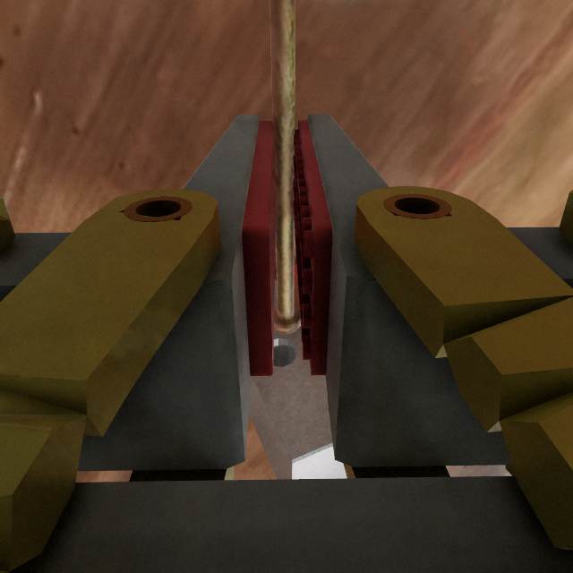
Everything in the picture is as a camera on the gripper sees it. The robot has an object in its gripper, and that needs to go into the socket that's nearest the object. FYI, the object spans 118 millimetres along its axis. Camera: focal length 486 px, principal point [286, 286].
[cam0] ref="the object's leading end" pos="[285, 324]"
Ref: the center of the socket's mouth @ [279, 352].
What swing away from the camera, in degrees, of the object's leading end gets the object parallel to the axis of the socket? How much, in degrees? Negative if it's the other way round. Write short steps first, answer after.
Leading end at [285, 324]
50 mm back along its center line: [284, 159]
If it were straight, that would be at [286, 169]
The difference has a component of 10.9 px away from the camera
At about 2.59 px/mm, that's 10.9 / 2.59 = 4.2 mm
Its rear end leans asin(4.2 / 50) = 5° that way, so its leading end points towards the camera
Answer: 5
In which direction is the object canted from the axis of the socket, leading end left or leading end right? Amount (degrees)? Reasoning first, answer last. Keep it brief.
Leading end at [285, 324]
50 mm back along its center line: [284, 159]
If it were straight, that would be at [286, 169]
The difference has a component of 2.4 px left
At about 4.78 px/mm, that's 2.4 / 4.78 = 0.5 mm
Its rear end leans asin(0.5 / 50) = 1° that way, so its leading end points right
Answer: 1° right
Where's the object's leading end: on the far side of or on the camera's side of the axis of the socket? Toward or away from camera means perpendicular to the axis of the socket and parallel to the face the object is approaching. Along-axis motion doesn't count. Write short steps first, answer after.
Leading end at [285, 324], socket at [279, 352]
Gap along the axis ≈ 12.0 mm
Pushed straight in, it lands at [285, 350]
Its miss has a component of 1.8 px away from the camera
Scale that way ≈ 2.73 px/mm
Offset = 1.8 / 2.73 = 0.7 mm
Answer: Far side
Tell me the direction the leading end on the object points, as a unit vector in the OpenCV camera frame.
[0.01, 0.75, 0.66]
